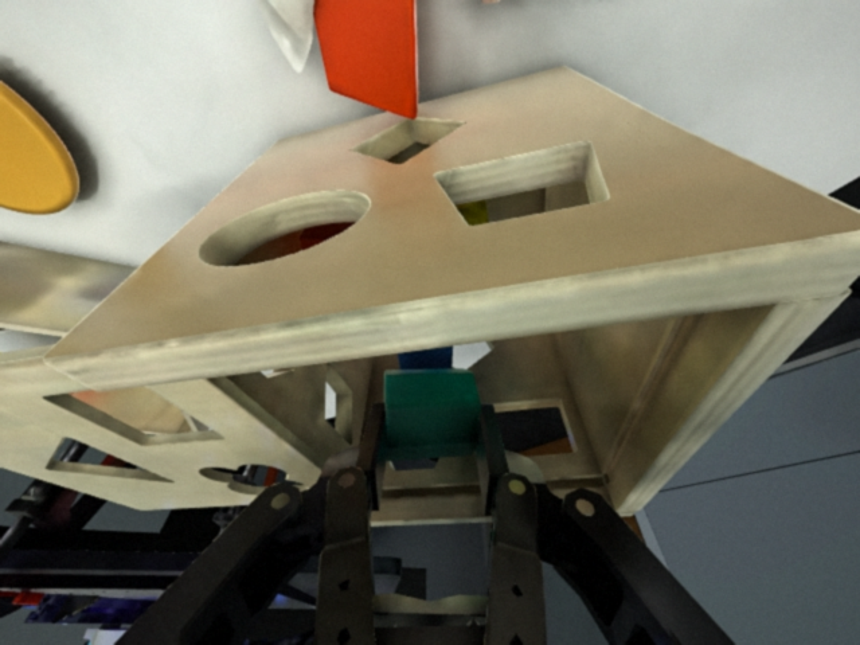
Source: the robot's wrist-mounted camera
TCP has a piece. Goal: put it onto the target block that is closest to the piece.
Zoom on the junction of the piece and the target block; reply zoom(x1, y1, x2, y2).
zoom(340, 300, 540, 500)
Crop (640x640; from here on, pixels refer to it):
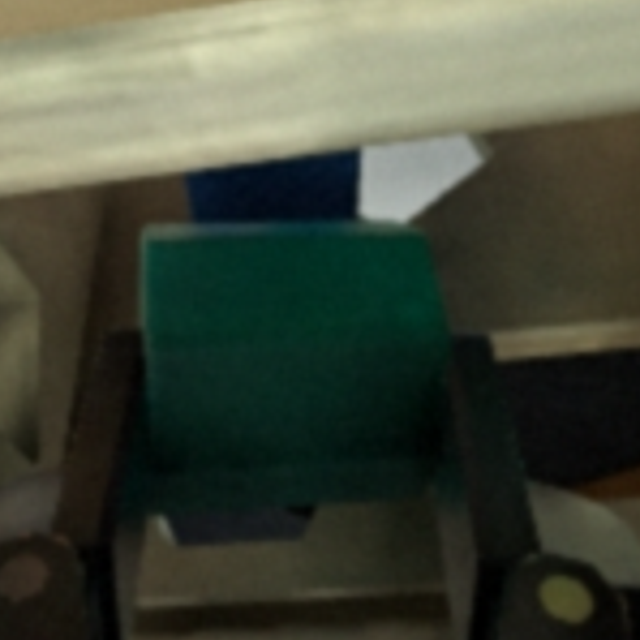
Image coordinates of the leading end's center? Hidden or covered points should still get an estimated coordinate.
[267, 250]
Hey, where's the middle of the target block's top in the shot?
[272, 193]
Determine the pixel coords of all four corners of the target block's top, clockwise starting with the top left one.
[175, 136], [363, 134], [359, 243], [193, 244]
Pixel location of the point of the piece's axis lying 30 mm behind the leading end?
[288, 432]
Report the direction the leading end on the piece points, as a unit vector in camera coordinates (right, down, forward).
[-0.11, -0.73, 0.68]
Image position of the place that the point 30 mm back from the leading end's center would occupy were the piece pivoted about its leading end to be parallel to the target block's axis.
[262, 431]
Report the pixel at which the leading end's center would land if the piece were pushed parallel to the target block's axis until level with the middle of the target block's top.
[268, 193]
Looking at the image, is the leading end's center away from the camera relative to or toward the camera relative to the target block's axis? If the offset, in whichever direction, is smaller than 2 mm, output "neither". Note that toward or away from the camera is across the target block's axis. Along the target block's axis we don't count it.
neither
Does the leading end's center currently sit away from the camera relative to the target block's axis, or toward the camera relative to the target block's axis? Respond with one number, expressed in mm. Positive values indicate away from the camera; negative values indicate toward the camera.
0
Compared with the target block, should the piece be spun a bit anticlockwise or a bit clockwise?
anticlockwise
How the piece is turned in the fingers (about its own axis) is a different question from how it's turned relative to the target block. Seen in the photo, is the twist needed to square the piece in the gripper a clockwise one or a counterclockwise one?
It's a counterclockwise twist.
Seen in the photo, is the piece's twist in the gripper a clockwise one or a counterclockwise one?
It's a clockwise twist.
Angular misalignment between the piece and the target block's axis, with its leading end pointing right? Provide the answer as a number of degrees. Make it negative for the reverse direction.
-7
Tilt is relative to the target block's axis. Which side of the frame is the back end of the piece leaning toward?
Right
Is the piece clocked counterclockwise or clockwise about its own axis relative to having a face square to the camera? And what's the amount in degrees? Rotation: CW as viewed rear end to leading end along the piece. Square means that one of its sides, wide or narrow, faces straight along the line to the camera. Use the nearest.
Clockwise, 10 degrees
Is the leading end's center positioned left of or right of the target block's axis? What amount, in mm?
Left, 1 mm
